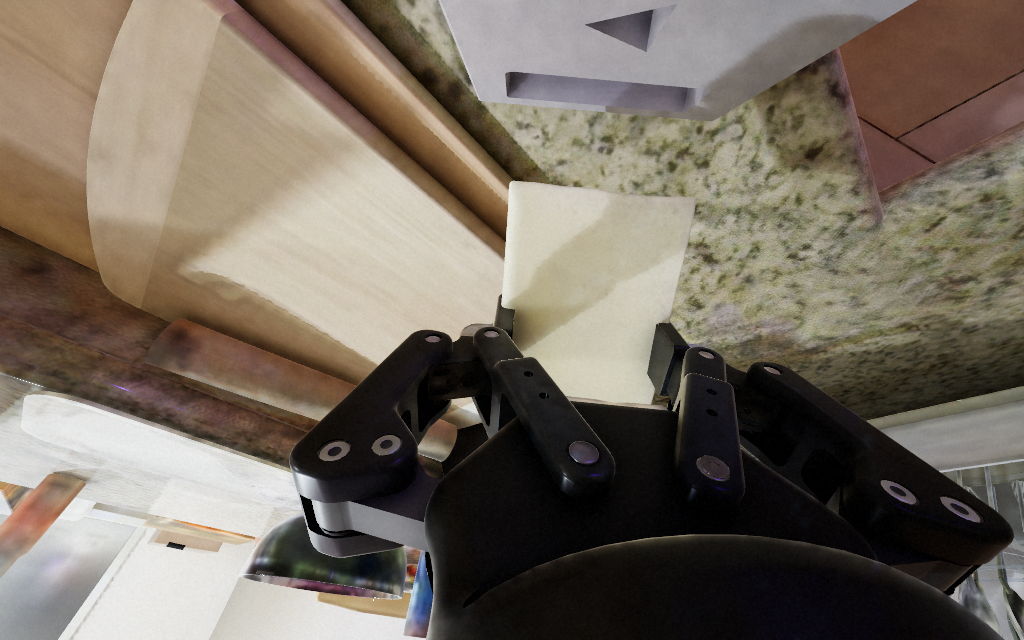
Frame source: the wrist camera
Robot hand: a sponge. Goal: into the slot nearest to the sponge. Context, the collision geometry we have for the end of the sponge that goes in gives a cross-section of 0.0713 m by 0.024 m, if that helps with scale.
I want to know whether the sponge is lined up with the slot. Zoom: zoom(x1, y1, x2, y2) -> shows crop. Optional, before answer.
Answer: zoom(370, 0, 860, 490)
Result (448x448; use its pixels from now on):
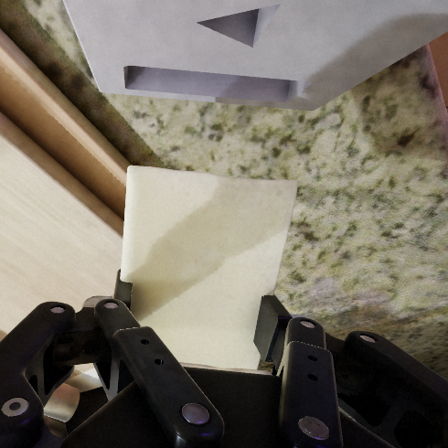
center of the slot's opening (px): (211, 85)
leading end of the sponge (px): (208, 174)
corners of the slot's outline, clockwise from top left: (121, 64), (316, 81), (287, 103), (125, 88)
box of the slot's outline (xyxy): [121, 64, 316, 103]
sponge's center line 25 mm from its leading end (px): (200, 232)
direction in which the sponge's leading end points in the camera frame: [0.09, -0.96, -0.27]
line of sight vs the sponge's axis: 84°
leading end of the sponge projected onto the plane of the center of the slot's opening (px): (221, 85)
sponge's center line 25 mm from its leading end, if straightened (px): (199, 232)

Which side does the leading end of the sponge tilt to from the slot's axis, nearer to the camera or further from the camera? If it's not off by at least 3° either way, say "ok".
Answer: ok

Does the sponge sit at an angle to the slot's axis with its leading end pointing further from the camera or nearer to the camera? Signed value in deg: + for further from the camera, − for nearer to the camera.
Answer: -1

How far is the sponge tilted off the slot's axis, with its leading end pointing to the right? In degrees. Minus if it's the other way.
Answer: 0

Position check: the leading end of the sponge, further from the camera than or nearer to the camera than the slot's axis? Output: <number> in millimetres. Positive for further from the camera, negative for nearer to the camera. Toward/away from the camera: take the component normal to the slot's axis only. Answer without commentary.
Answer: -0.4
